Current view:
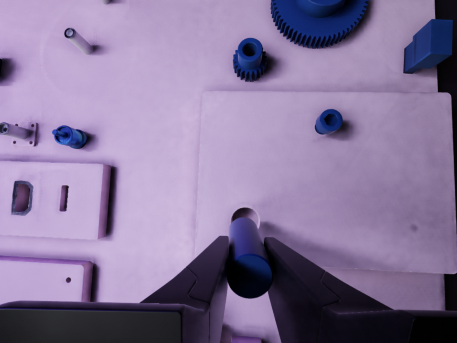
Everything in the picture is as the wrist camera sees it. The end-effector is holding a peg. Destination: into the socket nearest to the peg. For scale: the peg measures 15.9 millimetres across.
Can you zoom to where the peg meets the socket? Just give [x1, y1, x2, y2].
[190, 180, 290, 280]
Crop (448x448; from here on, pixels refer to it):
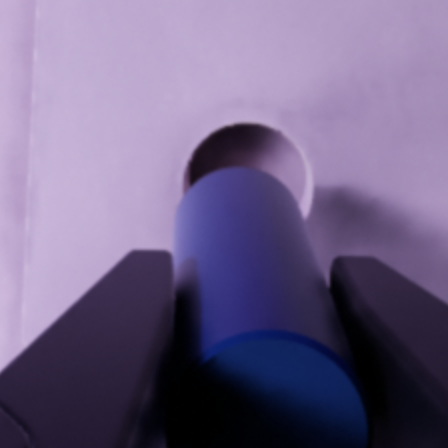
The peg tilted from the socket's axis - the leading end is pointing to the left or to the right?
Left
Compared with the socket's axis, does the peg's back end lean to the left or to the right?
Right
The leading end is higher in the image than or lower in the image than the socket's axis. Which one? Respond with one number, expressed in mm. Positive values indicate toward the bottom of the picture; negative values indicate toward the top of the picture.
3.3
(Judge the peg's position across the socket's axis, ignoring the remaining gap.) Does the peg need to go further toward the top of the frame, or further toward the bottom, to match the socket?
Further toward the top
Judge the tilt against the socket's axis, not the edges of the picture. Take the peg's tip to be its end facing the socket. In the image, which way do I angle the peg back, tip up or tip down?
Tip down
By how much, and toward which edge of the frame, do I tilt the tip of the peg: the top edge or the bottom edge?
9° toward the bottom edge
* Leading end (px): (238, 229)
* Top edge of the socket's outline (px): (247, 122)
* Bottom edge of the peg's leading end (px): (238, 293)
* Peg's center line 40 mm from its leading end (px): (260, 378)
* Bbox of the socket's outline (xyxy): [184, 123, 311, 252]
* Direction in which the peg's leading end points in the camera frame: [0.01, -0.07, 1.00]
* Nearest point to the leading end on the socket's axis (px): (248, 202)
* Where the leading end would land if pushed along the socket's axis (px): (238, 212)
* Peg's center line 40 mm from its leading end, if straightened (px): (236, 306)
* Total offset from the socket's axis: 3.6 mm
